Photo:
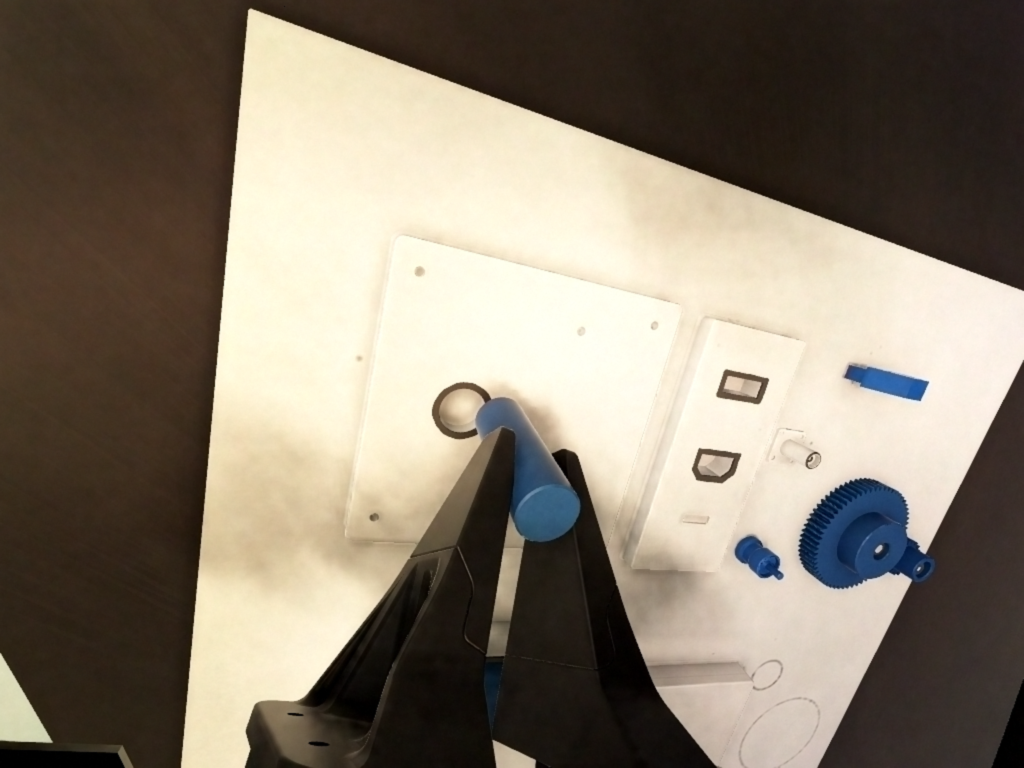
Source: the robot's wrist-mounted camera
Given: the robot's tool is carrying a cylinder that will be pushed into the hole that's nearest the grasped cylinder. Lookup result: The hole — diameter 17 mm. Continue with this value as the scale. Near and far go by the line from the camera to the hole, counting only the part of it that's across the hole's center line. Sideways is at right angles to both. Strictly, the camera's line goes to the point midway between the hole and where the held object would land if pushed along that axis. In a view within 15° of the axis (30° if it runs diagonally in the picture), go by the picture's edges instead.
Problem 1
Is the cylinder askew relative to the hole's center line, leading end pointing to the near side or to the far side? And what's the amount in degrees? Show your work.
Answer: Leading end at (499, 419)
30 mm back along its center line: (525, 469)
If it were straight, that would be at (525, 459)
The difference has a component of 8.8 px to the far side
At about 3.26 px/mm, that's 8.8 / 3.26 = 2.7 mm
Its tail end leans asin(2.7 / 30) = 5° that way, so its leading end points to the near side
=> Near side, 5°
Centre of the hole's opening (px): (462, 411)
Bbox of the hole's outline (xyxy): [439, 389, 486, 433]
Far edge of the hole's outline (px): (473, 430)
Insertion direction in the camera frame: [-0.26, -0.29, 0.92]
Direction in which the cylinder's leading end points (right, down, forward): [-0.25, -0.38, 0.89]
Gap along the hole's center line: 19.9 mm
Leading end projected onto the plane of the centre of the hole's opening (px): (486, 399)
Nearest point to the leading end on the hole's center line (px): (472, 432)
